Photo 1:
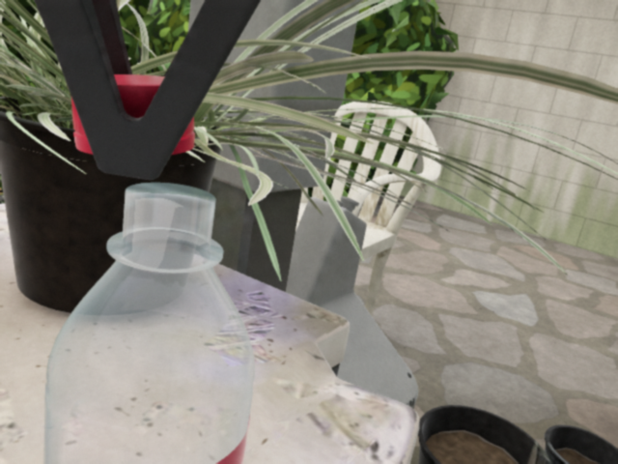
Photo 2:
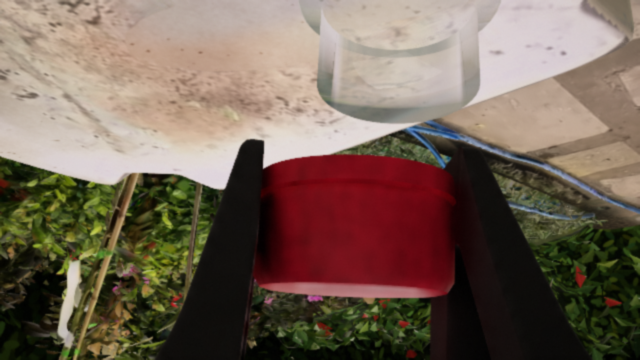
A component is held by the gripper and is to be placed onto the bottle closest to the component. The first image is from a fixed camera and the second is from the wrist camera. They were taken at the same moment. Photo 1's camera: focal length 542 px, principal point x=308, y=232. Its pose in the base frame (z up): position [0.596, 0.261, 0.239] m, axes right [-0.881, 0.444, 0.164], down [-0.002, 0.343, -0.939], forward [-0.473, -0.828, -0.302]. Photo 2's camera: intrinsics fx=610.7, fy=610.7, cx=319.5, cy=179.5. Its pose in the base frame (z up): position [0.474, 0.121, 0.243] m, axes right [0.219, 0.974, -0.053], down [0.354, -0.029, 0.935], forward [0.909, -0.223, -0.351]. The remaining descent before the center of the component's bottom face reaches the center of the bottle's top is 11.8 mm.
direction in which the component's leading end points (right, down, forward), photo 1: [-0.05, 0.94, 0.34]
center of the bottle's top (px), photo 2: x=397, y=88
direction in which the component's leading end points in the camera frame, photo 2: [0.04, -0.97, 0.24]
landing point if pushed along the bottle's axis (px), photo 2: x=357, y=116
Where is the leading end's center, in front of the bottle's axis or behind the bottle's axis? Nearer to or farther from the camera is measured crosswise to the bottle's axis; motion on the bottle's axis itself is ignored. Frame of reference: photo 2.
behind
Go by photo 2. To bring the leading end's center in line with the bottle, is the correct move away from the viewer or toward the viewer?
toward
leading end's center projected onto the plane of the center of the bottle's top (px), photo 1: x=134, y=185
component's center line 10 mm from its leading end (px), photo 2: x=353, y=241
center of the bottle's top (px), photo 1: x=171, y=194
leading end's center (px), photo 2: x=355, y=181
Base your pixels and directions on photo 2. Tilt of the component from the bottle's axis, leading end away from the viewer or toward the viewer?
toward
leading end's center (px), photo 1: x=136, y=145
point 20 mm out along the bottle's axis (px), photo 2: x=396, y=211
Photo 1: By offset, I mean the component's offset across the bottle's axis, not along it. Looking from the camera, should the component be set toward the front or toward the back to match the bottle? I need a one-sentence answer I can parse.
It should be set toward the front.
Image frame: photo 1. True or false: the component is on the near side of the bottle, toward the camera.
False
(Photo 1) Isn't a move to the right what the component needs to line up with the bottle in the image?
Yes
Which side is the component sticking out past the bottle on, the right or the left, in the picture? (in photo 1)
left
